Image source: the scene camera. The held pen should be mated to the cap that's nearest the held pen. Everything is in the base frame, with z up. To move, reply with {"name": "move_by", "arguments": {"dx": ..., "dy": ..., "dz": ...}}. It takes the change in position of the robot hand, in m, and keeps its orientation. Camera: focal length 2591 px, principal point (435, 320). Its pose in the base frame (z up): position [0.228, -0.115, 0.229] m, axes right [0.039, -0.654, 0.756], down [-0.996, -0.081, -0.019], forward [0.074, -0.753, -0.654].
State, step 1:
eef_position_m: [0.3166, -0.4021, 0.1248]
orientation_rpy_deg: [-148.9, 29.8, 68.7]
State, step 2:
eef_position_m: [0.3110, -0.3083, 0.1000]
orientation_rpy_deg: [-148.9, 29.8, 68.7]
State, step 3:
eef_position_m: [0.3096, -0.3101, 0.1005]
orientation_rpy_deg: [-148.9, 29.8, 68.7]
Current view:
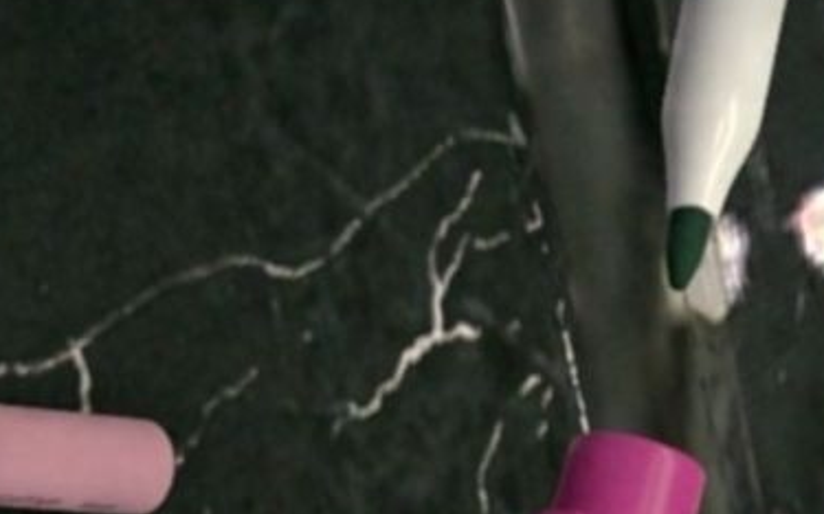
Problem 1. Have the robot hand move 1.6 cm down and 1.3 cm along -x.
{"name": "move_by", "arguments": {"dx": -0.0130, "dy": 0.0000, "dz": -0.0160}}
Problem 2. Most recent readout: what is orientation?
[-148.9, 29.8, 68.7]
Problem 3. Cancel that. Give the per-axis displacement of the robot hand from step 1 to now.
[-0.0070, 0.0920, -0.0243]
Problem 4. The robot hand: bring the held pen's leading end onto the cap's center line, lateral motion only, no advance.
{"name": "move_by", "arguments": {"dx": -0.0013, "dy": -0.0034, "dz": -0.0025}}
